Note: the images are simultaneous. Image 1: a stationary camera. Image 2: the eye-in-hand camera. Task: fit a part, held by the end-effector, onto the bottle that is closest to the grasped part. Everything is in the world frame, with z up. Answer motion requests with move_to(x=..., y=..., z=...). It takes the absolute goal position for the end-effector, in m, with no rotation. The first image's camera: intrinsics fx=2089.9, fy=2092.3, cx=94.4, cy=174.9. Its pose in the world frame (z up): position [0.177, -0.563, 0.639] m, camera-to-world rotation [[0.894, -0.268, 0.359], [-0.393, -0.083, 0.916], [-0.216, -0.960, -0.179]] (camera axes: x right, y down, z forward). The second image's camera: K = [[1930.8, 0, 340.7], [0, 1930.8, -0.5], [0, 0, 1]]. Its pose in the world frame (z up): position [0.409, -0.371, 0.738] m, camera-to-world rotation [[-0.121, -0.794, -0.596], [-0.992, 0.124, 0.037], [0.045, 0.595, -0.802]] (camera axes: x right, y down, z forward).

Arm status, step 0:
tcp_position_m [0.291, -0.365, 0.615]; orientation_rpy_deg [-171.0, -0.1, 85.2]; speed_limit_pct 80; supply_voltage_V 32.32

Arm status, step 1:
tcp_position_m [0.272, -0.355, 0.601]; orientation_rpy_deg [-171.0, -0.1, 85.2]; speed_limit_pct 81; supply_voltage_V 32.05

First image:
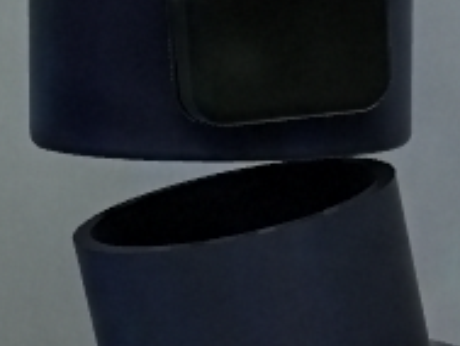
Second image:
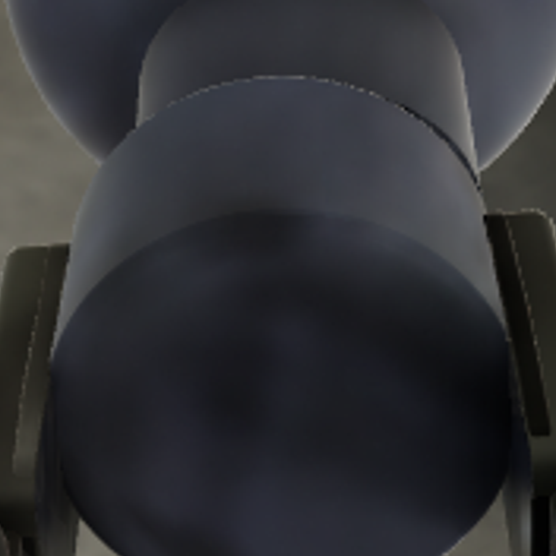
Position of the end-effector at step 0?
[0.291, -0.365, 0.615]

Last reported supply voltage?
32.05 V
